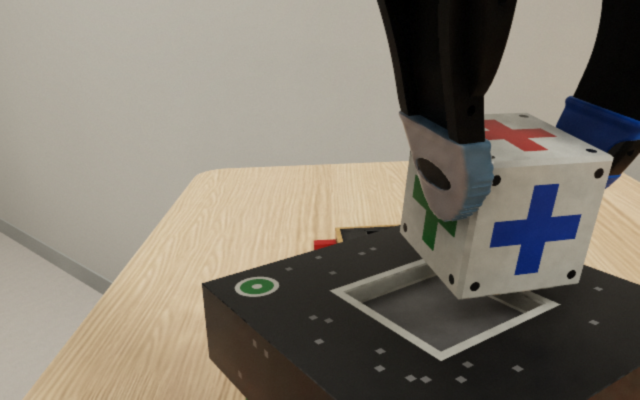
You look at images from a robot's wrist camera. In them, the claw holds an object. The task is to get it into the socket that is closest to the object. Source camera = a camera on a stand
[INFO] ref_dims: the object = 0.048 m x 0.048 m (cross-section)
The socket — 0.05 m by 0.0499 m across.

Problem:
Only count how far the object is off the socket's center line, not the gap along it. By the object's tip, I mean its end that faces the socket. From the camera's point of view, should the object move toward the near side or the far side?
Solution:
Toward the near side.

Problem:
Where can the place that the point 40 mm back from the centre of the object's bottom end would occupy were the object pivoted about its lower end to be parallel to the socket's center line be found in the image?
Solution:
[490, 152]

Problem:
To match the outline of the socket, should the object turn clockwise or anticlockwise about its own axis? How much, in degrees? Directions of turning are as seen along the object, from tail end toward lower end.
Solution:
anticlockwise, 17.4°

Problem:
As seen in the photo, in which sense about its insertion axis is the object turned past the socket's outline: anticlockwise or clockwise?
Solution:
clockwise

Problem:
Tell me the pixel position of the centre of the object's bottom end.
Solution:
[483, 258]

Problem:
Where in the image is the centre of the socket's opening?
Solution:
[441, 297]

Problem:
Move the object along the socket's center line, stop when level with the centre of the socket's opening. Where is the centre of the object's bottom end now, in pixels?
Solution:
[481, 286]

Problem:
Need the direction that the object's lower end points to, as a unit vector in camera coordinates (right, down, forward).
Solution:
[-0.06, 0.91, 0.42]

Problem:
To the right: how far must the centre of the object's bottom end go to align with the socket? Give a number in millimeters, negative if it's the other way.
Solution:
-14.5

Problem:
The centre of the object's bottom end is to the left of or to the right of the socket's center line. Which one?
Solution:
right

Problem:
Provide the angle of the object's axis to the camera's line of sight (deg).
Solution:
61.9°

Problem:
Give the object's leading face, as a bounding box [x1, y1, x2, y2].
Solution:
[397, 223, 581, 302]

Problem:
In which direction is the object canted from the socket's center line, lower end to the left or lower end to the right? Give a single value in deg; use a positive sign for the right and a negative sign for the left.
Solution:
-6.5

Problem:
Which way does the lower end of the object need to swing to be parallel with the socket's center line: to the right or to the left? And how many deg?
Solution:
right, 6.5°

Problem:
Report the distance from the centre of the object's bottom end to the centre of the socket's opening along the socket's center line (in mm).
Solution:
11.5 mm

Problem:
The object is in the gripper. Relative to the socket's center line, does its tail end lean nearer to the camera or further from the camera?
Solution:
nearer

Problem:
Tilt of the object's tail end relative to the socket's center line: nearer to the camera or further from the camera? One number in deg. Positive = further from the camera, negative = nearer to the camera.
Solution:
-5.1

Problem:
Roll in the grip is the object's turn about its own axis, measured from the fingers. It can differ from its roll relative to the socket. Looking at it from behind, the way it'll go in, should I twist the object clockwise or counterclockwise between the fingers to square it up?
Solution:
counterclockwise

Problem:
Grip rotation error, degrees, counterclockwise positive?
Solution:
-8.9°

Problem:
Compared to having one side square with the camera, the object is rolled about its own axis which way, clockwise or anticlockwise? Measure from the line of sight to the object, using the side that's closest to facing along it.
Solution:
anticlockwise

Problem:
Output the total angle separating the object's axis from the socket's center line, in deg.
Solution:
8.2°
